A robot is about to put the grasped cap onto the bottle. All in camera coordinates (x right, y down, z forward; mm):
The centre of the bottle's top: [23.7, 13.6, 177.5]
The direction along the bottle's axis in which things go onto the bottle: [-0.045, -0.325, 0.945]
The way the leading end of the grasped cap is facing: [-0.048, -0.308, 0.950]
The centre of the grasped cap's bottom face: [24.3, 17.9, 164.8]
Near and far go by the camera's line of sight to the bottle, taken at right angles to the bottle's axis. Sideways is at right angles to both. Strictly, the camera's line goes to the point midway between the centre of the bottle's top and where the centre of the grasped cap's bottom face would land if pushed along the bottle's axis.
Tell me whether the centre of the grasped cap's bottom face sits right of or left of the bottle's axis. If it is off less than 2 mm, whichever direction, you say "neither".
neither

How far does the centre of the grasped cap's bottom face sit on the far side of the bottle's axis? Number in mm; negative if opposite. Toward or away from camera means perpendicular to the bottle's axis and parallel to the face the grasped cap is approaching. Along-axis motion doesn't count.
-0.1

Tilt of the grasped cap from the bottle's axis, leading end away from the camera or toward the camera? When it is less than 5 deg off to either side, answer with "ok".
ok

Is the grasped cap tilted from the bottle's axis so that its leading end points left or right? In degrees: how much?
1 deg left
